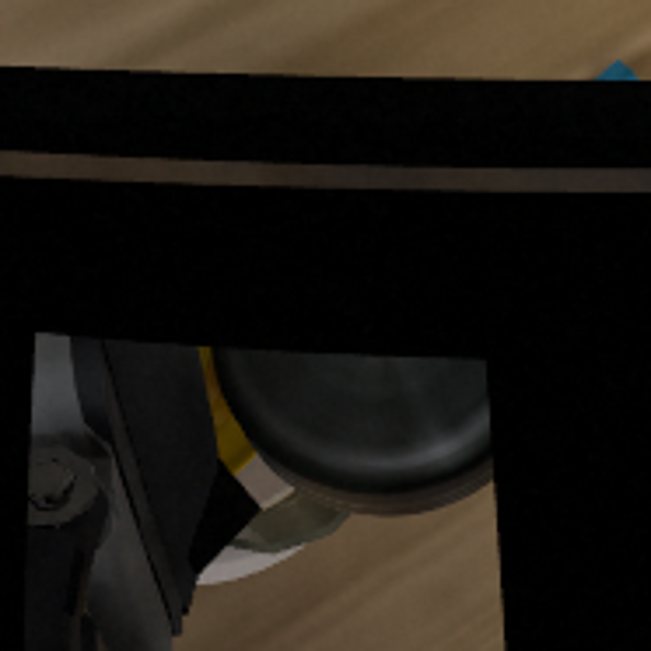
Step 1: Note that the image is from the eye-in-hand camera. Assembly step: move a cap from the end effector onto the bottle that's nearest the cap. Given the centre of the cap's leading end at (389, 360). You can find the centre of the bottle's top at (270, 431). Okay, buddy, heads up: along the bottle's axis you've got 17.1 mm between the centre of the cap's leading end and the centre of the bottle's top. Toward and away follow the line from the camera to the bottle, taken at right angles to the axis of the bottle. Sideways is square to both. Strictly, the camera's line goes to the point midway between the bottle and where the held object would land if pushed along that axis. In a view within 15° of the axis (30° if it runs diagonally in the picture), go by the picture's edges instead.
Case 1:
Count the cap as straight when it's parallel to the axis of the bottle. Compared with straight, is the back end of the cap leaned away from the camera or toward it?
Toward the camera
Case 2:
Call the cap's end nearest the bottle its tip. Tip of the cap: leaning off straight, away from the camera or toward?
Away
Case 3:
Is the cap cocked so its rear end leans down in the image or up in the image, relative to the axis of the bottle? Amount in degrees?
12° up
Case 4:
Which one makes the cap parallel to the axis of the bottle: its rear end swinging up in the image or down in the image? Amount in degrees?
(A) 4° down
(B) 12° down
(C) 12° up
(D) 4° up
B
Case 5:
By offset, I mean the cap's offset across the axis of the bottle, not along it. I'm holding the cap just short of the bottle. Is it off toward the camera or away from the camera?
It's off away from the camera.
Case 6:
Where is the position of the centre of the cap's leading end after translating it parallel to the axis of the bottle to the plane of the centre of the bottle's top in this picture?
(344, 348)
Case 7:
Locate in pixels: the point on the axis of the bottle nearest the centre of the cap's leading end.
(309, 451)
